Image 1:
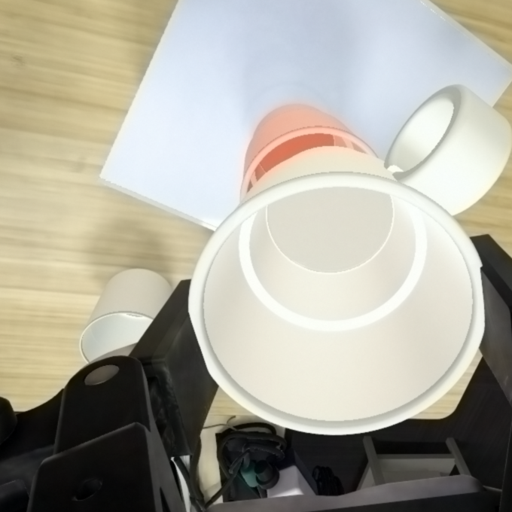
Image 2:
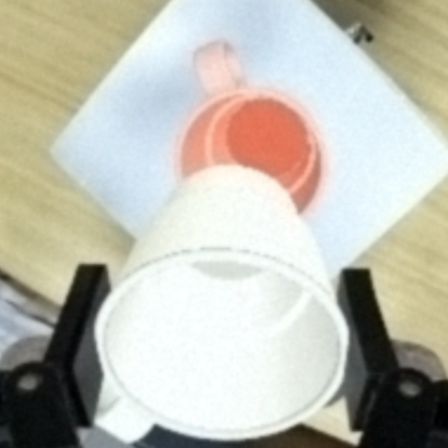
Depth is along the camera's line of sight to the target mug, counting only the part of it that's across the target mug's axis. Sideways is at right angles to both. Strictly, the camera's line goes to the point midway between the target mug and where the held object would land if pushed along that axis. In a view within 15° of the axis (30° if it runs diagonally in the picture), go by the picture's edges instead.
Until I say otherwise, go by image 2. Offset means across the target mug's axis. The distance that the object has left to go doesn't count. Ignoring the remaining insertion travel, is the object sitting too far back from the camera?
Yes.
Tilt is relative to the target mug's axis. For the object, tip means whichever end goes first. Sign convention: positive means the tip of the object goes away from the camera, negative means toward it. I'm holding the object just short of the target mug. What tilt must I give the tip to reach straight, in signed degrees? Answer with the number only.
5.3
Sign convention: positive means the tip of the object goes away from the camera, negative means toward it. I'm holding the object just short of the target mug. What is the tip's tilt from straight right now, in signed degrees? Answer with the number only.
-5.3
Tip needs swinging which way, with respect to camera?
Away from the camera.
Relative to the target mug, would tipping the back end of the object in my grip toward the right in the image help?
No
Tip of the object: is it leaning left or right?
Left.
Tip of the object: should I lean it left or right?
Right.
